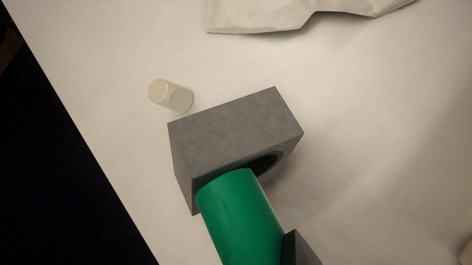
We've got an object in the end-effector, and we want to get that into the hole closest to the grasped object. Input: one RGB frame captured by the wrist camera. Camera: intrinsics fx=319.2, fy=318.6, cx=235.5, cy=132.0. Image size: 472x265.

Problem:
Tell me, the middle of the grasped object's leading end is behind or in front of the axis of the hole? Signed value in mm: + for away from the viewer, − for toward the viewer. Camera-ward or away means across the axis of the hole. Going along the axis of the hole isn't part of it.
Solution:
-22.8
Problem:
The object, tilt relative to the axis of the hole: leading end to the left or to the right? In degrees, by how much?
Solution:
left, 0.2 degrees
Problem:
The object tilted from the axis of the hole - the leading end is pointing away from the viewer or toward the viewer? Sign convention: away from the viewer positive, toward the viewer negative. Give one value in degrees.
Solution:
1.2
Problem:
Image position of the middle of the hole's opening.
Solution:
[249, 172]
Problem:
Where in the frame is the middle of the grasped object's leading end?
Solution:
[223, 184]
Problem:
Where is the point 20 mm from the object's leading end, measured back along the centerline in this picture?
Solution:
[242, 222]
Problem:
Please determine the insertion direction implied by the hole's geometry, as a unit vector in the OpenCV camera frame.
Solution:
[-0.44, -0.82, 0.37]
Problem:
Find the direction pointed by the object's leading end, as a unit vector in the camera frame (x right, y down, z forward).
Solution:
[-0.44, -0.81, 0.39]
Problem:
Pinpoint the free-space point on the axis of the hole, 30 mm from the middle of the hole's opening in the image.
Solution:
[275, 221]
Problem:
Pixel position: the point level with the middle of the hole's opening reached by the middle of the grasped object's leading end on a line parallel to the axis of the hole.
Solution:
[219, 174]
